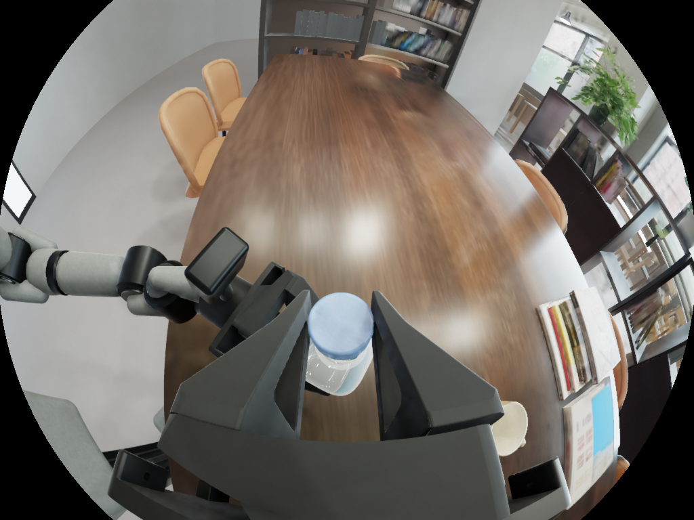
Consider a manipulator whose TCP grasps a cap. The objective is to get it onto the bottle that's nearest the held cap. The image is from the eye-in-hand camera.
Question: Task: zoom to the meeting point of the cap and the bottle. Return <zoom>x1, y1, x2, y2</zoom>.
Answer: <zoom>260, 270, 380, 390</zoom>
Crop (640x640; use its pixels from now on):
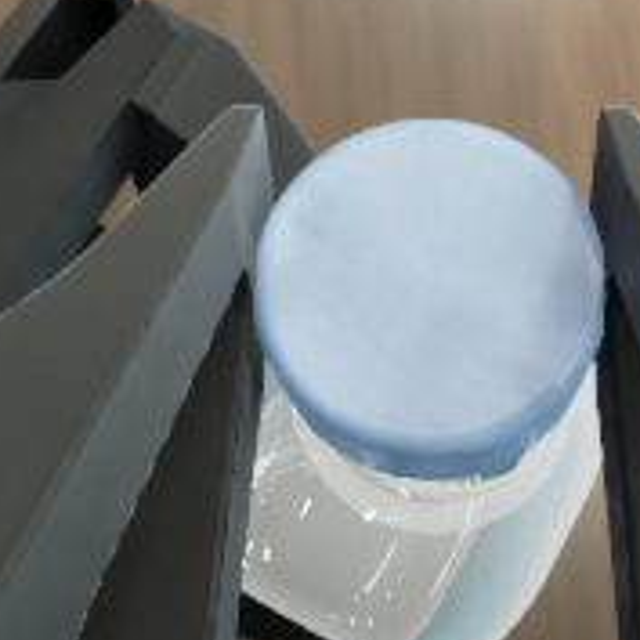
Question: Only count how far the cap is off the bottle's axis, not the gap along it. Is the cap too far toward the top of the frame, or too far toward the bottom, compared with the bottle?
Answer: Too far toward the top
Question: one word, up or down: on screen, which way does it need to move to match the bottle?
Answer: down
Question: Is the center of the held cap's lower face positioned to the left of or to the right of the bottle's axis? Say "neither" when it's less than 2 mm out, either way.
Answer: left
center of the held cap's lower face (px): [431, 323]
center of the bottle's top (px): [456, 364]
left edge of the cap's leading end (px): [271, 319]
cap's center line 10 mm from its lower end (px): [430, 296]
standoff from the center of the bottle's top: 10 mm
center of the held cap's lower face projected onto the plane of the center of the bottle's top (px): [416, 348]
